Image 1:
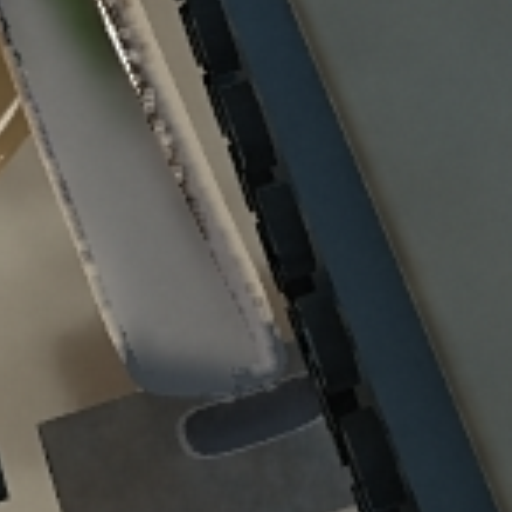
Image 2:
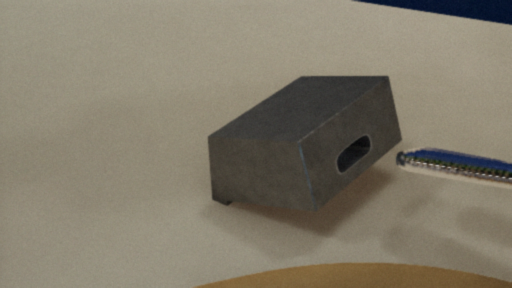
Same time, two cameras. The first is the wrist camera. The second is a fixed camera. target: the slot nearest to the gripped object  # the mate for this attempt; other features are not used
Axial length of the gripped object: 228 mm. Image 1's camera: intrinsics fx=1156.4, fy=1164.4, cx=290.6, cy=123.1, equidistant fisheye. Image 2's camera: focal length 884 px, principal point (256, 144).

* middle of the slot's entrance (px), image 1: (256, 416)
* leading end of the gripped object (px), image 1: (216, 385)
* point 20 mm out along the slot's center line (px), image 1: (245, 382)
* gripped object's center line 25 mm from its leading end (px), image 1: (182, 303)
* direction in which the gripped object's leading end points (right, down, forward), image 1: [0.09, 0.55, 0.83]
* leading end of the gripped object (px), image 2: (401, 155)
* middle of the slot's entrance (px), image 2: (354, 153)
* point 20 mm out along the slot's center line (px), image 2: (402, 156)
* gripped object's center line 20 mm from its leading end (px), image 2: (454, 165)
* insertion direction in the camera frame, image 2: [-0.75, -0.05, 0.67]
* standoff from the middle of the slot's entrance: 0.0171 m
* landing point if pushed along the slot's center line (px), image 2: (360, 152)
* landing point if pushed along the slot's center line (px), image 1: (228, 414)

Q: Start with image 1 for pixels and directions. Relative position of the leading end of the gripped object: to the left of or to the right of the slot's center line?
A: left

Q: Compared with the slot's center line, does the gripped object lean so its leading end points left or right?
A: right

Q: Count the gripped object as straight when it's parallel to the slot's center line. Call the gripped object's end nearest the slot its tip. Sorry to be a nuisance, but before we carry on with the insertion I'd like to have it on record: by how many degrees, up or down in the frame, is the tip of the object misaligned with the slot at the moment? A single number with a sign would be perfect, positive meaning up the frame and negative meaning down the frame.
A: -7°

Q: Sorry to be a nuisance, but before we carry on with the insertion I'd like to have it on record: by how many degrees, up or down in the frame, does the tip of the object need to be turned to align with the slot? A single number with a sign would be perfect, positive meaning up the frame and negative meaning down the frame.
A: +7°
